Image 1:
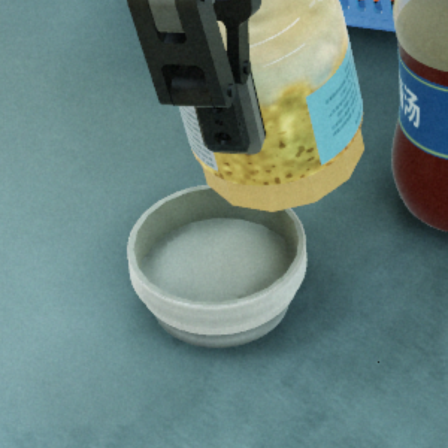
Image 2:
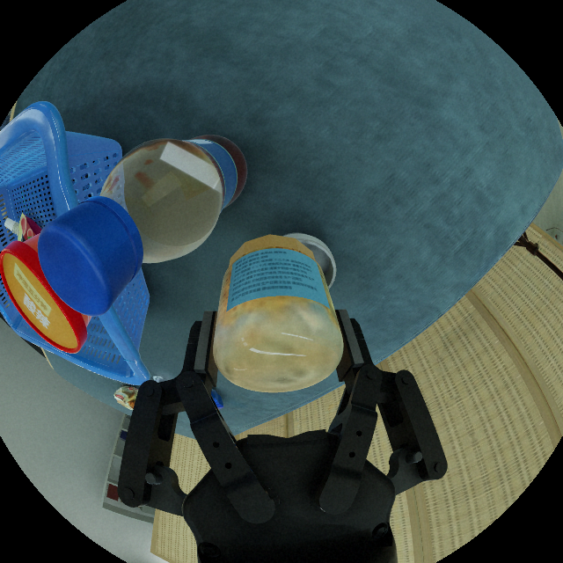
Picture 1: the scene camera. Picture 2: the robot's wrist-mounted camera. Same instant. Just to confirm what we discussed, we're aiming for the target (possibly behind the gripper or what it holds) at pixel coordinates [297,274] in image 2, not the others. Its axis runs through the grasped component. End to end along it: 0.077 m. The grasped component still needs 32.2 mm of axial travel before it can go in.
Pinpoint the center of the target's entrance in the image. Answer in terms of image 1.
[216, 243]
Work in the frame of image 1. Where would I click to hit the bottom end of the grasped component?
[282, 152]
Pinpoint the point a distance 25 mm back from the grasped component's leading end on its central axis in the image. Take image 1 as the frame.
[271, 105]
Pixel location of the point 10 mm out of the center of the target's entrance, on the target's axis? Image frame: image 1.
[214, 225]
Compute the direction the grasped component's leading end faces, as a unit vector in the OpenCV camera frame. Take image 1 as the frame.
[0.26, 0.67, 0.69]
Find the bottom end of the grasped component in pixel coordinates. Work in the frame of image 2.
[272, 273]
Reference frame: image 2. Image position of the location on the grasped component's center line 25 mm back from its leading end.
[274, 299]
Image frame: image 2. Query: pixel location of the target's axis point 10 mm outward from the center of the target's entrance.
[298, 281]
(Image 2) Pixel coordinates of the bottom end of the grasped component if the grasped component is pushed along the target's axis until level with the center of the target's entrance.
[273, 251]
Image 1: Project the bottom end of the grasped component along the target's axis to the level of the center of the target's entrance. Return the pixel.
[286, 212]
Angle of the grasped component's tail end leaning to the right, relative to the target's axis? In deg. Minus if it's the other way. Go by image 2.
3
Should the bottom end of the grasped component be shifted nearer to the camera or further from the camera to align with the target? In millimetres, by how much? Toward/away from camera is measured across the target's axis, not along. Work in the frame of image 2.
Further, 25 mm
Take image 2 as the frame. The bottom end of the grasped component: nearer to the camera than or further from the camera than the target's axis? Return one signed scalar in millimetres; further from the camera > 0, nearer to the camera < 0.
-25
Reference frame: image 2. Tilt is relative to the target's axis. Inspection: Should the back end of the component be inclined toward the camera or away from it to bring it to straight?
The back end should be inclined 7° toward the camera.
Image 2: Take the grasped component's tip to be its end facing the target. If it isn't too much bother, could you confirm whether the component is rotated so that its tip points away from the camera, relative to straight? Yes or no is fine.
No
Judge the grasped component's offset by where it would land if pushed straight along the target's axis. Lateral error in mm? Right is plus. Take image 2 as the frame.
-19 mm
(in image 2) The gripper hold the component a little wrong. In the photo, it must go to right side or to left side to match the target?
Right side
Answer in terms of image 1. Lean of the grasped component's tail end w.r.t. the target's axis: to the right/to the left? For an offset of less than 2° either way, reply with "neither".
Left
